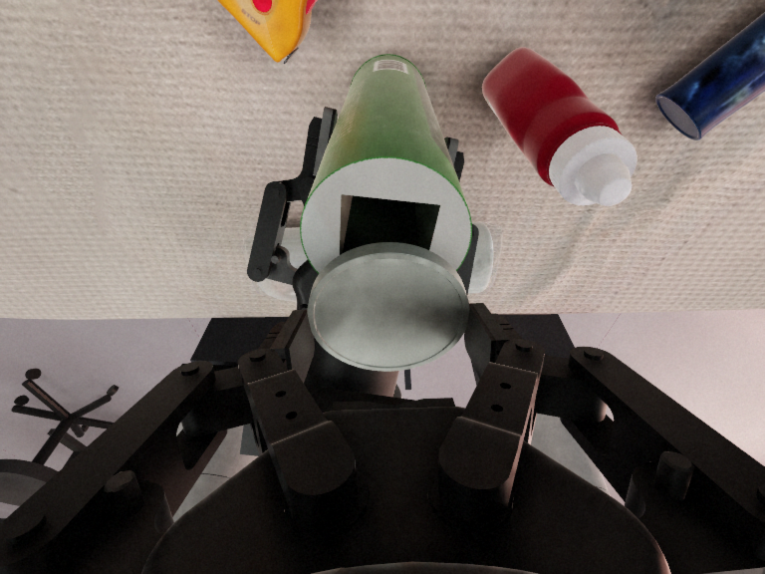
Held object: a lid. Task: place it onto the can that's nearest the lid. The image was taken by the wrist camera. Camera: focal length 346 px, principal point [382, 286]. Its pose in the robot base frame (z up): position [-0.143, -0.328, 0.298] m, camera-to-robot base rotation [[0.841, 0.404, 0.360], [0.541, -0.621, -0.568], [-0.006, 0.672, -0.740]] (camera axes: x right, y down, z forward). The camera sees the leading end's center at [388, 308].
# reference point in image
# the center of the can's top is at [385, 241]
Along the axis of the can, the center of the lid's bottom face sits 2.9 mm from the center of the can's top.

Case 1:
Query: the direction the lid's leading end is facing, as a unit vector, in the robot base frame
[0.02, -0.06, -1.00]
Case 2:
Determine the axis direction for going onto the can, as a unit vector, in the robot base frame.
[0.00, 0.00, -1.00]
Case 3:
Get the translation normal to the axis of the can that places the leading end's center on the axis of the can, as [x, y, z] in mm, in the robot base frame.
[-19.4, 27.8, 0.0]
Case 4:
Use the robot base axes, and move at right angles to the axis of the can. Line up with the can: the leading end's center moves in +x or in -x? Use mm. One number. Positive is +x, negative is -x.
-19
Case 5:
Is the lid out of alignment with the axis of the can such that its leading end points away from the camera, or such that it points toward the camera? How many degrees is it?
away, 3.5 degrees
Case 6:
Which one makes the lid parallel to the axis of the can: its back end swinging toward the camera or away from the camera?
away
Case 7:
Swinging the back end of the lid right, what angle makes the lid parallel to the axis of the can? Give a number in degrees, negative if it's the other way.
-0.6
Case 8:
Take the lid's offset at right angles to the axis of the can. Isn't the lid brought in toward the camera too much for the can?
No
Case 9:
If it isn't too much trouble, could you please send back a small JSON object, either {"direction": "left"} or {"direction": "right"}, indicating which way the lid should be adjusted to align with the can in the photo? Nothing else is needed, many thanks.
{"direction": "left"}
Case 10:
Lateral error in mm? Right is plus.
1 mm
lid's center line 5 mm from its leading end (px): [388, 316]
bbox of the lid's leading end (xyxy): [310, 241, 465, 358]
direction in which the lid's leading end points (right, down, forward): [0.00, -0.63, 0.78]
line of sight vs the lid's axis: 42.3 degrees
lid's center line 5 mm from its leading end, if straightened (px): [388, 316]
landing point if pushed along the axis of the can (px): [388, 303]
